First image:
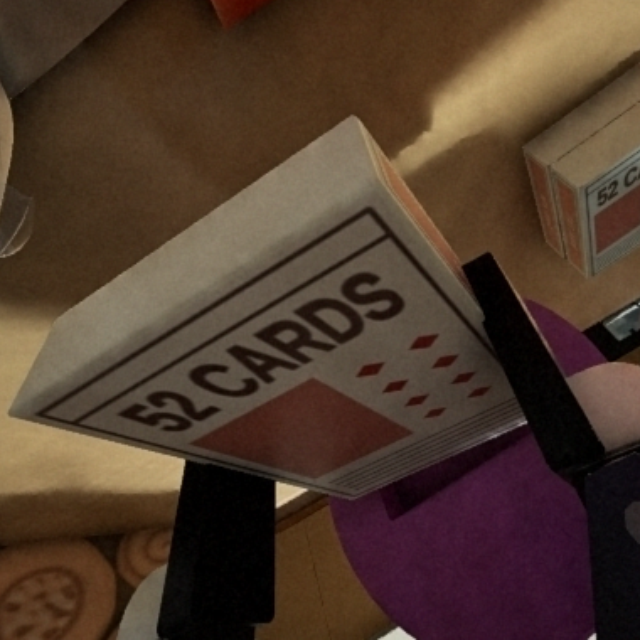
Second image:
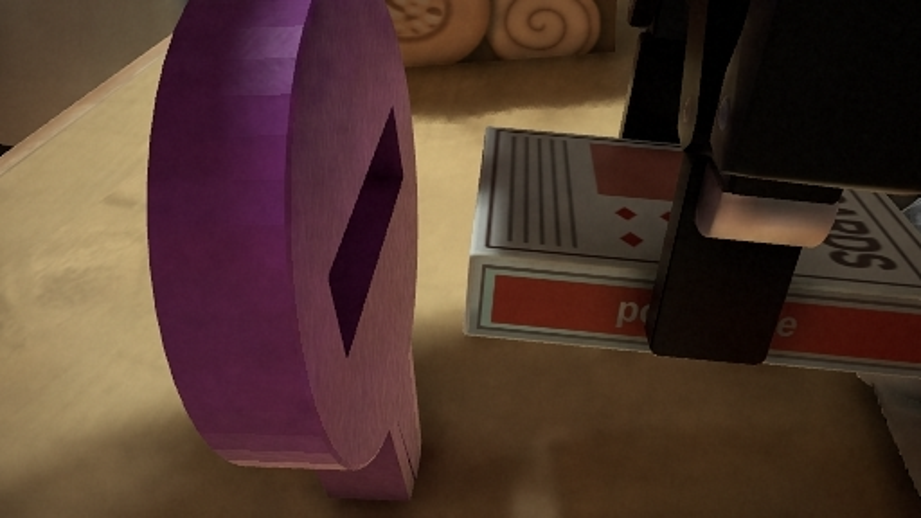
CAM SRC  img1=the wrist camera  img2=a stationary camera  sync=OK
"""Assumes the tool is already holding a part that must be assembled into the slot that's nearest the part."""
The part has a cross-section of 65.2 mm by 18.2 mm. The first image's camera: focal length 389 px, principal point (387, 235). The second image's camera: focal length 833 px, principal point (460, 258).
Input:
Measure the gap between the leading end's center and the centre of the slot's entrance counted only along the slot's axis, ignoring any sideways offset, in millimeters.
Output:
23.1
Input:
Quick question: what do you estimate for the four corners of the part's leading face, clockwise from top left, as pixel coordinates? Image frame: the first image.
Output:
(343, 438), (524, 350), (557, 410), (351, 501)
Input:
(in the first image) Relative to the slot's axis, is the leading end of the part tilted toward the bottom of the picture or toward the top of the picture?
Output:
down
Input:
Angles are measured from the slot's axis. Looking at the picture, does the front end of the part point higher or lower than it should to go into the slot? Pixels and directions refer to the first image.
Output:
lower
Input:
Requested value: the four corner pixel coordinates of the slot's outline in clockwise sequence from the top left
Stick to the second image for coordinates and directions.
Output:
(392, 103), (403, 176), (346, 360), (327, 277)
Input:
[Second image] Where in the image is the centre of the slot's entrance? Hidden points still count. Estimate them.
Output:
(372, 218)
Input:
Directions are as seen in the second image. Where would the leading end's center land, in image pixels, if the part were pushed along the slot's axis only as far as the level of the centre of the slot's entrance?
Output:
(372, 217)
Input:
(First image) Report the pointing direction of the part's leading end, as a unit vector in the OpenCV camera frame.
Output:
[0.50, 0.58, 0.65]
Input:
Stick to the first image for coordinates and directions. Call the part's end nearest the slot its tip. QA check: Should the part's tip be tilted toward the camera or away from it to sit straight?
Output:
The tip should be tilted 7° away from the camera.
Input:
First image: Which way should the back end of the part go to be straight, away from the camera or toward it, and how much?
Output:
Toward the camera, 7 degrees.
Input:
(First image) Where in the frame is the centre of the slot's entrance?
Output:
(459, 435)
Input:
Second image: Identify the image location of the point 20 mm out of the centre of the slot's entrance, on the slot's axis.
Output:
(461, 217)
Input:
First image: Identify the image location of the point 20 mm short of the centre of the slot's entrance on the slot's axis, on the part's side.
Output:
(440, 427)
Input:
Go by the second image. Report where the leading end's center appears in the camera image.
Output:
(475, 216)
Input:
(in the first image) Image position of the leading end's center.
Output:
(438, 426)
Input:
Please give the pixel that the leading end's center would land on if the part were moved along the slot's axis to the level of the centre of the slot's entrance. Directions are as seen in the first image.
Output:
(460, 435)
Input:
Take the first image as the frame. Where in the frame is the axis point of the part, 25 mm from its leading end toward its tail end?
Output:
(396, 400)
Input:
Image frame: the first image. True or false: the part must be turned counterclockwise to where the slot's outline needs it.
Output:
True
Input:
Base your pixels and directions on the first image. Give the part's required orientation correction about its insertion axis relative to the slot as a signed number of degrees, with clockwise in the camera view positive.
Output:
-8°
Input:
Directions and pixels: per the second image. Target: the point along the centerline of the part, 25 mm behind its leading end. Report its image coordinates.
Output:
(590, 227)
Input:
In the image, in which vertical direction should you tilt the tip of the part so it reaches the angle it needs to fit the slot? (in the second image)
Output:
Down
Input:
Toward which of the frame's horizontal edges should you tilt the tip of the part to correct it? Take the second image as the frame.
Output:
Toward the bottom edge
